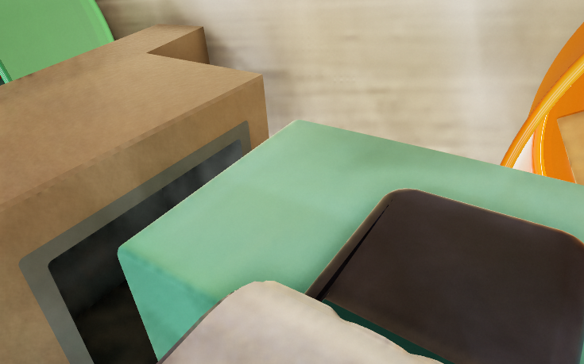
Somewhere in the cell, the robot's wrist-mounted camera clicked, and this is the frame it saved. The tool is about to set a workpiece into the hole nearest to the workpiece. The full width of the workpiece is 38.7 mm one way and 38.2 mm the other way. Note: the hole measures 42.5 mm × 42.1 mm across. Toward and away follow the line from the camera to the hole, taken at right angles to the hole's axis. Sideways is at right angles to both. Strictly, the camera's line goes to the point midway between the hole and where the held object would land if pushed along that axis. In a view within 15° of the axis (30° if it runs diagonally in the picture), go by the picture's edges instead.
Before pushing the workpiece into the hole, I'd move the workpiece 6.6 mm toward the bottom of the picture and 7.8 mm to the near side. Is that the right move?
Not yet. That move goes the wrong way. Move the workpiece 6.6 mm toward the bottom of the picture and 7.8 mm to the far side. Then push it straight in.

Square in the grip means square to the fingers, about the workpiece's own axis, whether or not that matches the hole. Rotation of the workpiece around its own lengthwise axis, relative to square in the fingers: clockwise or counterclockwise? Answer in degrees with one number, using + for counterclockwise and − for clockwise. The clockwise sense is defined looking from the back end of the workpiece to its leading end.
-1

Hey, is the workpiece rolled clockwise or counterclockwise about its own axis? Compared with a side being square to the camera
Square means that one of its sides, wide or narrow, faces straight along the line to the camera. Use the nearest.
Clockwise
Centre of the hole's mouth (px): (184, 274)
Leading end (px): (235, 258)
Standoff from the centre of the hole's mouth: 14.1 mm
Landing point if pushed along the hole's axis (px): (178, 232)
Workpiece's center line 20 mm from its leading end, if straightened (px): (335, 304)
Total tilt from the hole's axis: 1°
